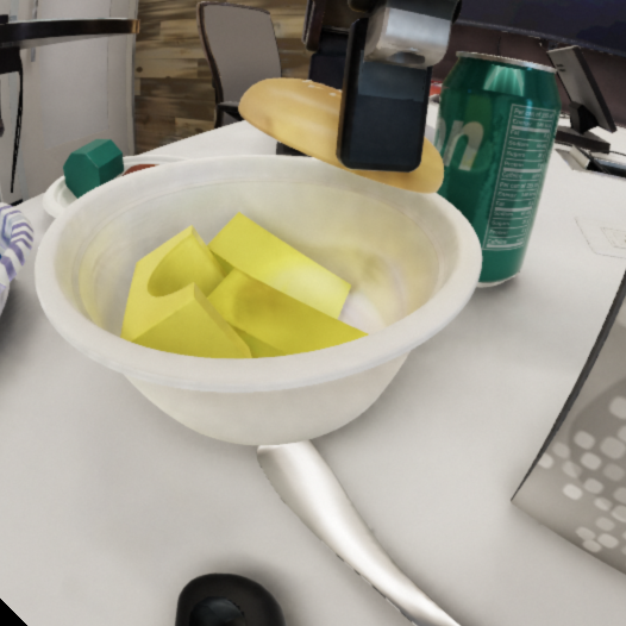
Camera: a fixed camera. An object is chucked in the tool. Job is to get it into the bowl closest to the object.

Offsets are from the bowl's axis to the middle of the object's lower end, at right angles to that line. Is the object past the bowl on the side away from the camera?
Yes
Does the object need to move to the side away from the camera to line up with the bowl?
No
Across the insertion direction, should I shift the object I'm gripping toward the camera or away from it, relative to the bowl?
I should shift it toward the camera.
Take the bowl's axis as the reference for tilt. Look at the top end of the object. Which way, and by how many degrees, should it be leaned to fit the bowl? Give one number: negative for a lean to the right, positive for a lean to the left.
+19°
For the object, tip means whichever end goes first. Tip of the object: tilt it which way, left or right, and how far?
19° to the right
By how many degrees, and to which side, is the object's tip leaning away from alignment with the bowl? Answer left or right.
19 degrees, left
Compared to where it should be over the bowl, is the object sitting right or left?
right
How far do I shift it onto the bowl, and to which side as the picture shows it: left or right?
29 mm to the left
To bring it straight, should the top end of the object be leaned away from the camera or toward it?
Lean it 4 degrees toward the camera.
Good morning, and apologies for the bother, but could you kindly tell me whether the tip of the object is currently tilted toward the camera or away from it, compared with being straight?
Toward
